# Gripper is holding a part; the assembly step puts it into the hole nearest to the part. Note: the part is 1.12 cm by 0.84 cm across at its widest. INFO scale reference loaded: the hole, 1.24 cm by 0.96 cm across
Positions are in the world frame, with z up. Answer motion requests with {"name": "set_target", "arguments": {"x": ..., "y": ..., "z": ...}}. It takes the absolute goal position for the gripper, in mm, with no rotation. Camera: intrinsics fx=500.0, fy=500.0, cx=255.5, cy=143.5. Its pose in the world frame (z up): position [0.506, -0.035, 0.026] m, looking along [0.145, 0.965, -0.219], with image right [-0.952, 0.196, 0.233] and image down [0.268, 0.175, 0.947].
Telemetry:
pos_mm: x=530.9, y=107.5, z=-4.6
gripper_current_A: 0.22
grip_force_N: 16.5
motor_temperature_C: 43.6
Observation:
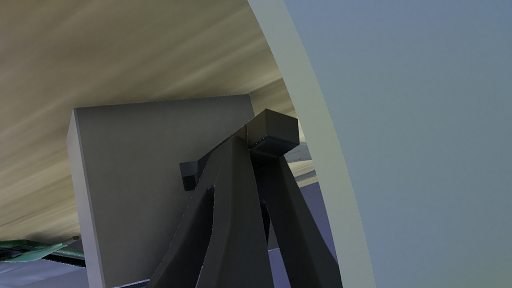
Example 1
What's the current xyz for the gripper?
x=530.9, y=107.5, z=-4.6
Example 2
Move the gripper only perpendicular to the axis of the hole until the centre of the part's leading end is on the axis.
{"name": "set_target", "arguments": {"x": 532.9, "y": 106.0, "z": -6.4}}
